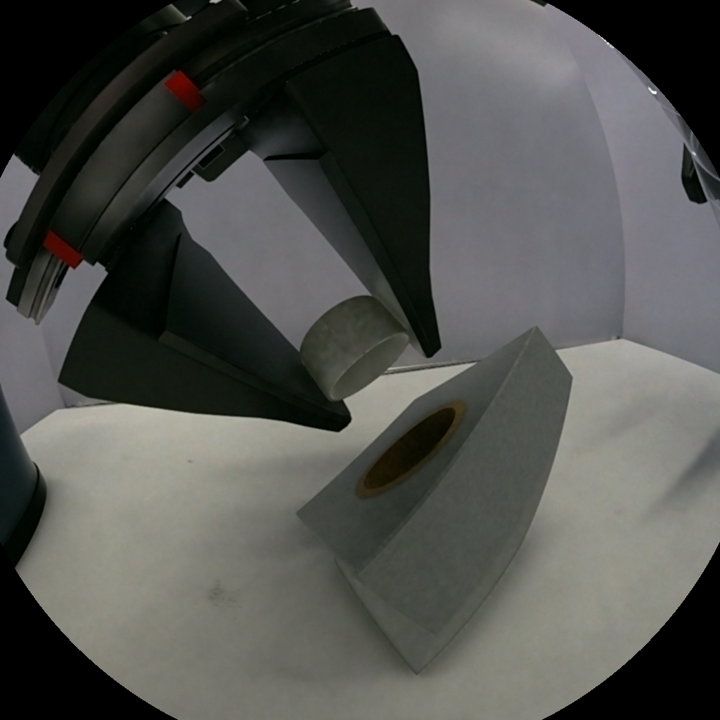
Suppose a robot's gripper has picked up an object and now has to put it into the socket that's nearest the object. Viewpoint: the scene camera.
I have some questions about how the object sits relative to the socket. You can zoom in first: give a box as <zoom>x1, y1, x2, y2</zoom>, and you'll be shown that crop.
<zoom>300, 300, 540, 540</zoom>
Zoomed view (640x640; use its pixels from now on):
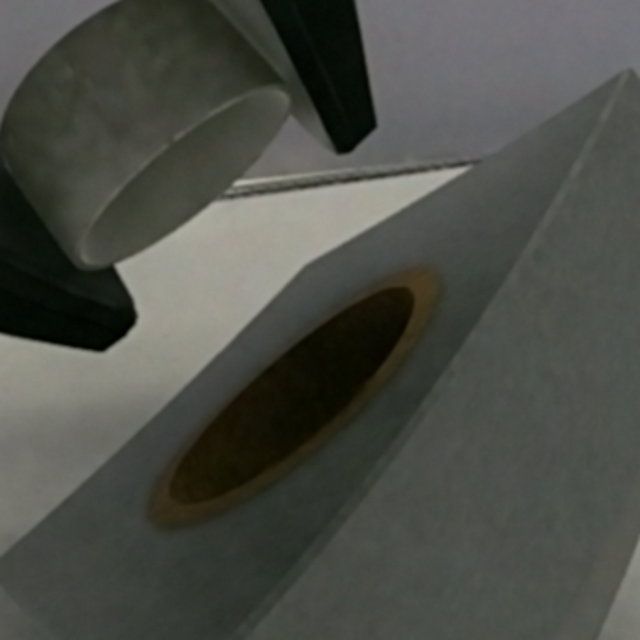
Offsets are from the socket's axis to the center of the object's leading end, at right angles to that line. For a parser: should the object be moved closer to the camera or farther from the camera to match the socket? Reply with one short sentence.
It should be moved closer to the camera.
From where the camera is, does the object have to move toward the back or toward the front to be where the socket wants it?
front
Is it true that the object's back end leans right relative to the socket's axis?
Yes
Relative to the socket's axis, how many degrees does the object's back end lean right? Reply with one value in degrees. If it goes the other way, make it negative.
2.3
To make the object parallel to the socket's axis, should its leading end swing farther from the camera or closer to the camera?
Farther
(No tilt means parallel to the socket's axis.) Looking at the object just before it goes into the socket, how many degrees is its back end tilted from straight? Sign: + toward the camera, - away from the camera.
-12.4°
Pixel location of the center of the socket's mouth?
(288, 392)
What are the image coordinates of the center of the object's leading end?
(189, 182)
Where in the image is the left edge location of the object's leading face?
(80, 270)
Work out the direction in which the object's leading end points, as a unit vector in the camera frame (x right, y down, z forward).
[0.60, 0.74, -0.31]
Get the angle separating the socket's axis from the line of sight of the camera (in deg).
75.4
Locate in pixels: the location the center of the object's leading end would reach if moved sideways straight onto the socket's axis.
(140, 223)
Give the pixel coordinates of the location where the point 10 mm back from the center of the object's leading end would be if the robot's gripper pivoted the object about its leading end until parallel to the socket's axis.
(128, 113)
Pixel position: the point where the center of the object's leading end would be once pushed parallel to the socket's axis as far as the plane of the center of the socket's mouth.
(331, 346)
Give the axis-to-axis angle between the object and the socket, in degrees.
12.6
